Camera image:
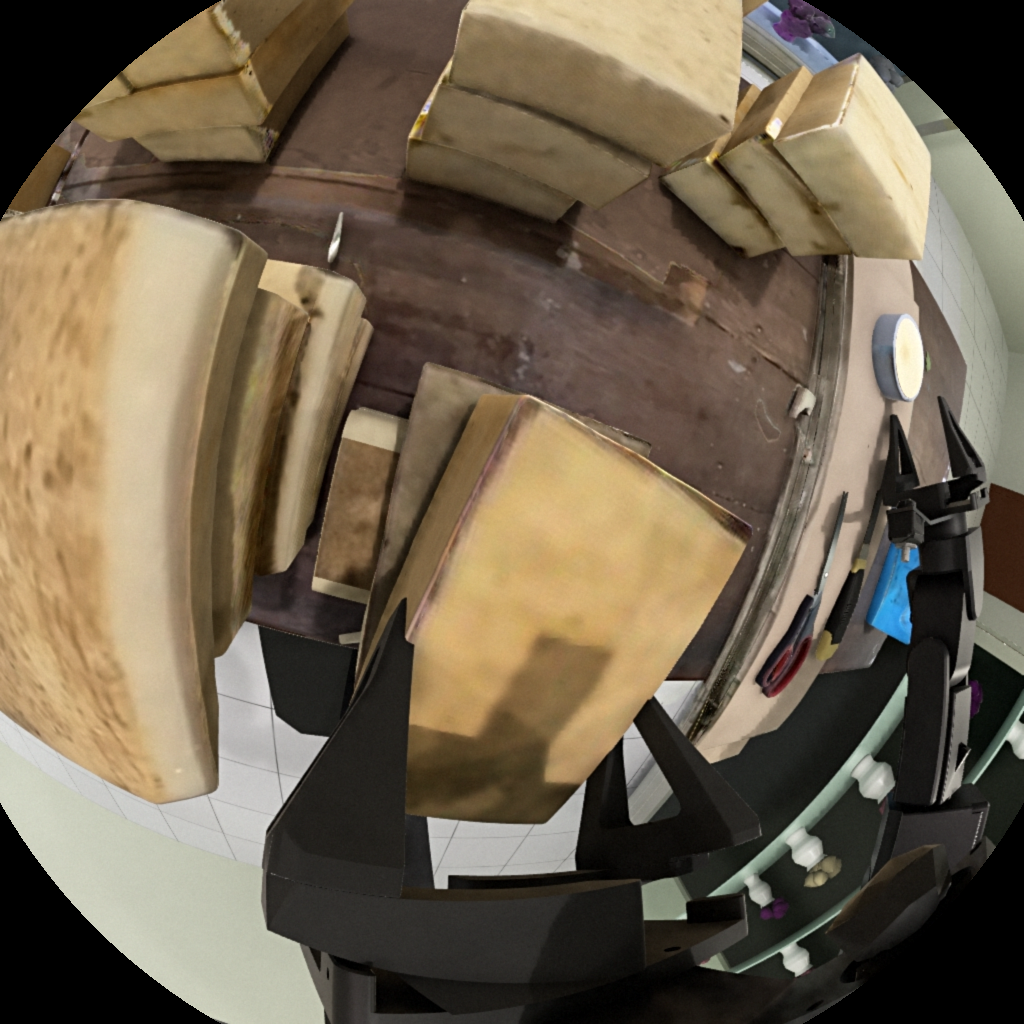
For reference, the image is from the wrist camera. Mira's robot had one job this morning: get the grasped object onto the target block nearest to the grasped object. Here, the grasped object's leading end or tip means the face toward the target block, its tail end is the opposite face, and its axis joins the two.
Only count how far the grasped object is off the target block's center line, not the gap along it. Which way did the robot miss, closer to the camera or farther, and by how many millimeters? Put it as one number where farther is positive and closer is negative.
+7.2 mm

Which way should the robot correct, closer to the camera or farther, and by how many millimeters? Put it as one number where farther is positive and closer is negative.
-7.2 mm

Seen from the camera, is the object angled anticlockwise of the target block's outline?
No

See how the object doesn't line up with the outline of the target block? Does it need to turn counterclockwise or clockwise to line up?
counterclockwise

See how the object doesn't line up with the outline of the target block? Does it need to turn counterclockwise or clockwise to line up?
counterclockwise

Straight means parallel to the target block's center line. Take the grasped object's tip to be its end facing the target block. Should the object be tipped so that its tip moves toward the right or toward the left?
Its tip should move toward the right.

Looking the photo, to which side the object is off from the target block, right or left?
Right

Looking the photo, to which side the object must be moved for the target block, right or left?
Left

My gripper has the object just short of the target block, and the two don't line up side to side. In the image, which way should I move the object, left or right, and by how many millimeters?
Left, 1.5 mm
